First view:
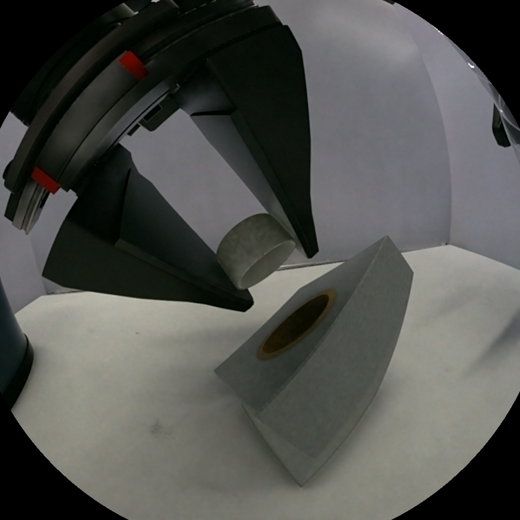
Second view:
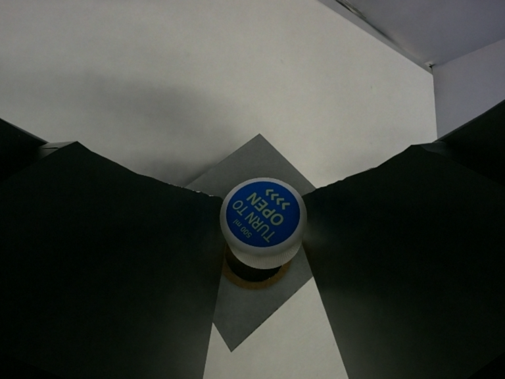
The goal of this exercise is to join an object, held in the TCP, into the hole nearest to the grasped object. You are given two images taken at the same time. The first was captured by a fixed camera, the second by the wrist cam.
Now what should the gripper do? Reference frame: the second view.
Tilt the object's rear end 13 deg toward the bottom of the picture, pivoting on its leading end. Move the object 6 mm to the left and 4 mm toward the bottom of the picture. Then slide it straight in.
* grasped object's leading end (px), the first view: (267, 266)
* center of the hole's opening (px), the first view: (294, 322)
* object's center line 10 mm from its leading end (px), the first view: (253, 248)
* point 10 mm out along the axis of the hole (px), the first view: (278, 304)
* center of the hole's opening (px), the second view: (253, 246)
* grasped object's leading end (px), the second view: (264, 229)
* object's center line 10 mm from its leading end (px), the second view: (263, 218)
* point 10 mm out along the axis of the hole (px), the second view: (251, 243)
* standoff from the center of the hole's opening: 24 mm
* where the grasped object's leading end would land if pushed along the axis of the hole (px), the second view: (265, 238)
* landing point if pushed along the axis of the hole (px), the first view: (306, 310)
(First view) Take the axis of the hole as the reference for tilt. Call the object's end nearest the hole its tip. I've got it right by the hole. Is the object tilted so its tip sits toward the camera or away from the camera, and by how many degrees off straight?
Tip toward the camera, 12°
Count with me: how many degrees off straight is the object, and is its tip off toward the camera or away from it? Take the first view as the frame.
12 degrees, toward the camera.
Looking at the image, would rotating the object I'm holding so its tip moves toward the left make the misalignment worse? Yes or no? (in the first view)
Yes
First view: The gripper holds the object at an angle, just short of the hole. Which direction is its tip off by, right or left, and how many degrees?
Left, 2 degrees
